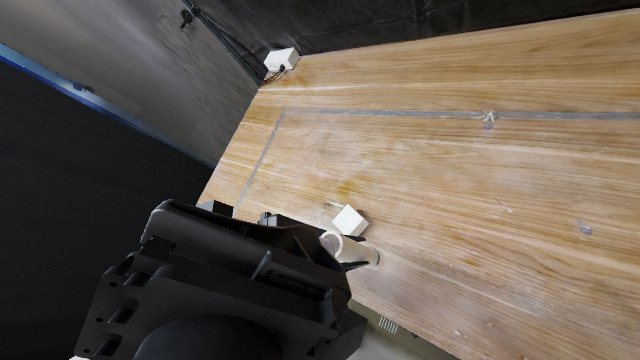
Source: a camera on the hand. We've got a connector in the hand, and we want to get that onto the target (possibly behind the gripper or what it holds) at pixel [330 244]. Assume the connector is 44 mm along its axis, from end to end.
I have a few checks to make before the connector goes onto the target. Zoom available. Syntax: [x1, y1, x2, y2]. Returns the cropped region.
[280, 200, 380, 300]
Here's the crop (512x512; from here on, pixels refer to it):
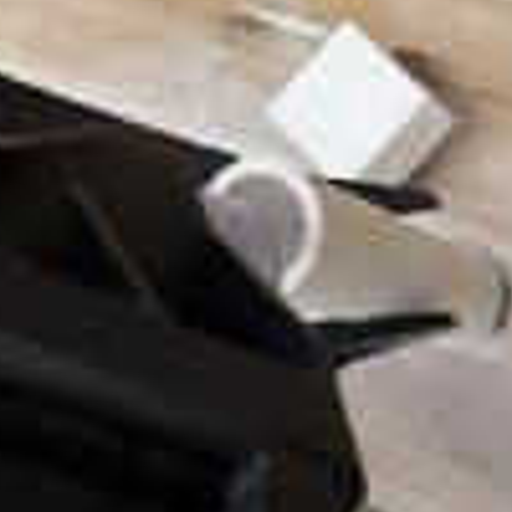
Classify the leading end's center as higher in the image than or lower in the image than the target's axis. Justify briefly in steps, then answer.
Leading end at (223, 293), target at (256, 227)
Gap along the axis ≈ 10.3 mm
Pushed straight on, it lands at (246, 298)
Its miss has a component of 70.9 px toward the bottom of the picture
Scale that way ≈ 5.51 px/mm
Offset = 70.9 / 5.51 = 12.9 mm
=> lower
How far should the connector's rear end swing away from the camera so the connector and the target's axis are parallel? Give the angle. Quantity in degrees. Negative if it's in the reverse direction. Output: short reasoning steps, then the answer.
If it were straight, the connector would be seen about 26° from end-on
It's seen about 52° from end-on
Its rear end leans 52 - 26 = 26° further from the camera, so its leading end points nearer to the camera
=> -26
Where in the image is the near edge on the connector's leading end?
(282, 313)
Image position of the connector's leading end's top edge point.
(242, 199)
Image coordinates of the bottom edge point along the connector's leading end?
(202, 392)
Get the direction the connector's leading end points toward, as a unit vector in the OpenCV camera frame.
[0.78, 0.34, 0.52]
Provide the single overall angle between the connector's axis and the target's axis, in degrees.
26
